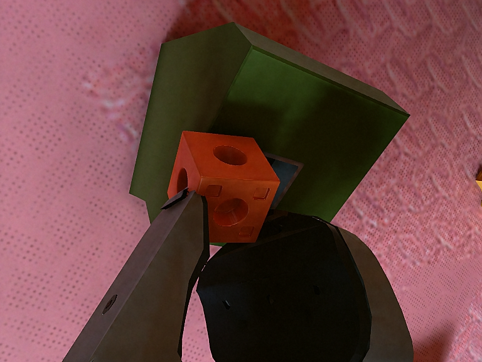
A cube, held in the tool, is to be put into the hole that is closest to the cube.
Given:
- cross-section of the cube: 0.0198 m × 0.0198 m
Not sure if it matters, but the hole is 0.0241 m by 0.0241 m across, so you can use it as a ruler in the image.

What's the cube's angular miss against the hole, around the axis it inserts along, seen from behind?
11 degrees counterclockwise
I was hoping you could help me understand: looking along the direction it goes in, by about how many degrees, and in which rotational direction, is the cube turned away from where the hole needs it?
11° counterclockwise
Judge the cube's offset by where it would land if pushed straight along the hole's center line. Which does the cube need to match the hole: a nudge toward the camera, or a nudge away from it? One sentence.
It needs a nudge away from the camera.
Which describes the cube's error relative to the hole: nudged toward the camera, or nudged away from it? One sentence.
It's nudged toward the camera.
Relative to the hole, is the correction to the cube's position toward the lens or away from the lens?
Away from the lens
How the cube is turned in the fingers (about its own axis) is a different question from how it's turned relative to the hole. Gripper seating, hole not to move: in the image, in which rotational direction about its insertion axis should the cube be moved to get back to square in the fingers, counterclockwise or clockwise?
Clockwise
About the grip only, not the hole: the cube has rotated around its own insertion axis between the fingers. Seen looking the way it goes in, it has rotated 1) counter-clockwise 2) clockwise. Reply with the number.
1
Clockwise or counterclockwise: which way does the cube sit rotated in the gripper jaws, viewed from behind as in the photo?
Counterclockwise
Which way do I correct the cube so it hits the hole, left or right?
right
